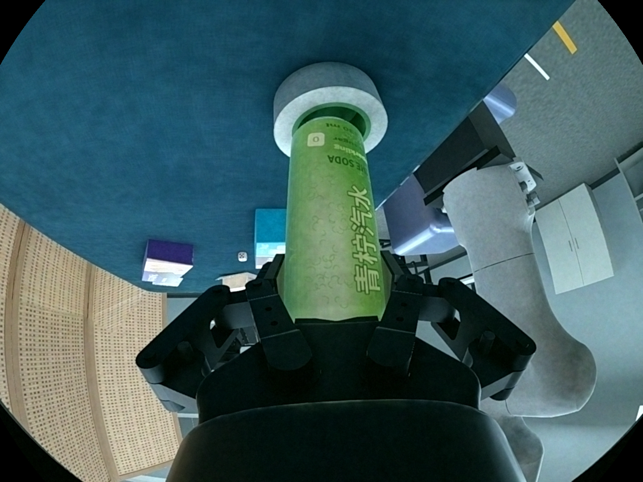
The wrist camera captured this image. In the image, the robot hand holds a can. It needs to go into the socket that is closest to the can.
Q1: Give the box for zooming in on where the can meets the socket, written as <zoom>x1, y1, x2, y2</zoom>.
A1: <zoom>160, 50, 490, 380</zoom>
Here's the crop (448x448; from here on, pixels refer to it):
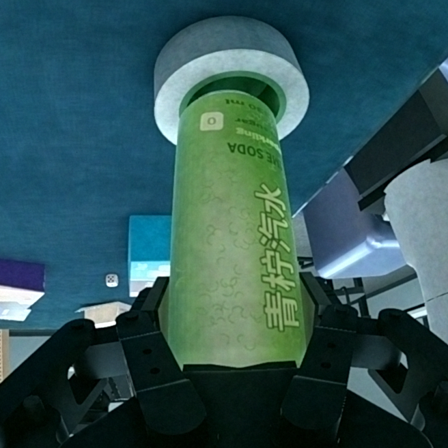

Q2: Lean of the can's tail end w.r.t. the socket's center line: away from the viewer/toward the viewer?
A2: Toward

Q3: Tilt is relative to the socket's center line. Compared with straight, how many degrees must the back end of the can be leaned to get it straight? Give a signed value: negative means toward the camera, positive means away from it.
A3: +6.1°

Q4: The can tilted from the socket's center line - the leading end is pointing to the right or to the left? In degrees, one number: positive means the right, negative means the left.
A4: 4.6

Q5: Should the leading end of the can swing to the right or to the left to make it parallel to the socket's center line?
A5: Left

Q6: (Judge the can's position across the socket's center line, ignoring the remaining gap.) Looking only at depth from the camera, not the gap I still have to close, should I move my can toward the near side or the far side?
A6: Toward the far side.

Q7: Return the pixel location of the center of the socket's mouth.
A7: [233, 111]

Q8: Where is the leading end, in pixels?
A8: [226, 121]

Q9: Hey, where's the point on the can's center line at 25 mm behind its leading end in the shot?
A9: [228, 152]

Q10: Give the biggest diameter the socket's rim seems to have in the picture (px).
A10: 95

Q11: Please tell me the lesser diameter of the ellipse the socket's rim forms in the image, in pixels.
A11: 63

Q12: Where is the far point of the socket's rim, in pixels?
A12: [238, 139]

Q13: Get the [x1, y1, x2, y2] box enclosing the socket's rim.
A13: [185, 76, 279, 140]

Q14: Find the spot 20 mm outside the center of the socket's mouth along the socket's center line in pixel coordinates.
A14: [238, 135]

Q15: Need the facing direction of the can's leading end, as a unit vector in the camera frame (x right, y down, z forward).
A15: [-0.02, -0.91, 0.41]

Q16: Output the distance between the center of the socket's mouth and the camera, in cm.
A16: 21.6 cm

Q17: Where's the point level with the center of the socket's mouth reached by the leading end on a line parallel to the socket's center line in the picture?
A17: [224, 109]

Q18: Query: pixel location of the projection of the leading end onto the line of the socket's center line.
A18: [235, 123]

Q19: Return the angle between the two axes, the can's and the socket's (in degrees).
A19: 7.6
